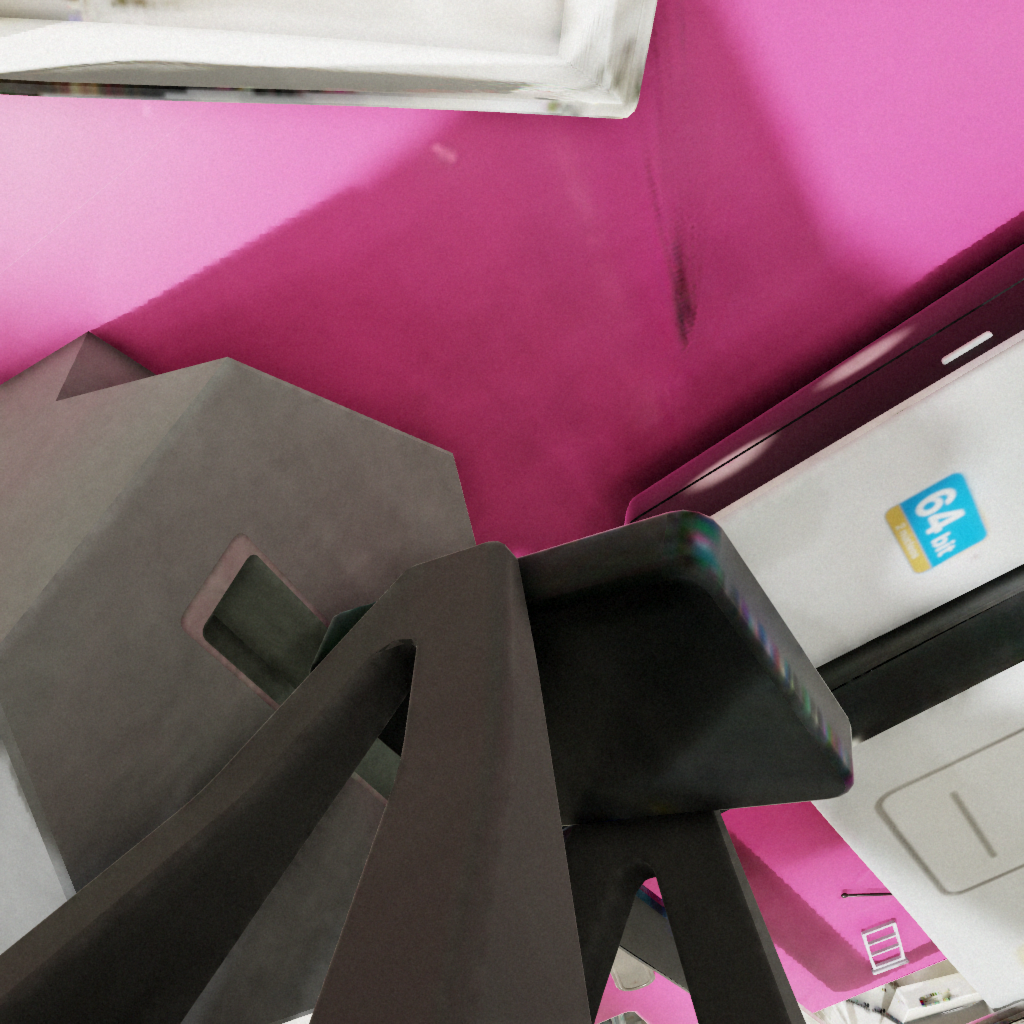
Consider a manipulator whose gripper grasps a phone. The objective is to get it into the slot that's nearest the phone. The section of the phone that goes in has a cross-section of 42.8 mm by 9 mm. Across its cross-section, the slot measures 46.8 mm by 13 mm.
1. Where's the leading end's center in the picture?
x=410, y=733
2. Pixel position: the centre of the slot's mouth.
x=333, y=693
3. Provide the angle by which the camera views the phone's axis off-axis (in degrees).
49°
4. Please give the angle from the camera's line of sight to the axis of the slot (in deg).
45°
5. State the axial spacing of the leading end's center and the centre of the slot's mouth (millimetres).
9.0 mm
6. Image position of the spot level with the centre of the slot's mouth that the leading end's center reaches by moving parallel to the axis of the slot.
x=362, y=729
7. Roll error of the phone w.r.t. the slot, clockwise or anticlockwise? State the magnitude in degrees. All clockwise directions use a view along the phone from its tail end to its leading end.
Clockwise, 1°
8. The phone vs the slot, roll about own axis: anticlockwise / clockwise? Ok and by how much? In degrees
Clockwise, 1°
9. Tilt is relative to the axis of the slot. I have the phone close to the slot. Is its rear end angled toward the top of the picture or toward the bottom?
Top
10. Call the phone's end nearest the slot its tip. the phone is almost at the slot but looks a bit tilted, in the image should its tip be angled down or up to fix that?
its tip should be angled up.
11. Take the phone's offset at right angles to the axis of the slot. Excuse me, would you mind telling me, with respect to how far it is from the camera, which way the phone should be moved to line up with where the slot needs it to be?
Nearer the camera
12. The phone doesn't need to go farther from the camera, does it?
No, it doesn't.
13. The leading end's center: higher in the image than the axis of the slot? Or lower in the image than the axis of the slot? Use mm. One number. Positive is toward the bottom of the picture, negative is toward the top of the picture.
4.7
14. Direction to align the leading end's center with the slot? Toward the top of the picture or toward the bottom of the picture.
Up
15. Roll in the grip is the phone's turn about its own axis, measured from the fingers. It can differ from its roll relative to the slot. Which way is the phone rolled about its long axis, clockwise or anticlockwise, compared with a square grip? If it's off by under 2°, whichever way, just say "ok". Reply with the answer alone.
ok
